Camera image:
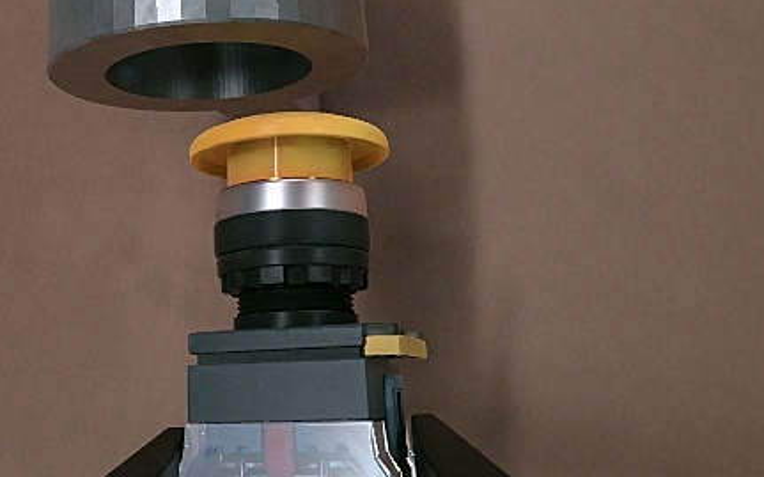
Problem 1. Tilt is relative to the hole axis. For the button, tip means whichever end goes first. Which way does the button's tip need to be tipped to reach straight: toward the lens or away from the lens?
Toward the lens, by 3.9°.
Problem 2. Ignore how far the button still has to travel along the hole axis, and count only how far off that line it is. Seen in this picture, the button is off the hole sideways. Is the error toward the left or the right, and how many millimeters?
Toward the right, 15.1 mm
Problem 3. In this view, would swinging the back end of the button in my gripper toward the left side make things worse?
Yes
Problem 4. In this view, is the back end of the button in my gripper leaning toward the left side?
Yes
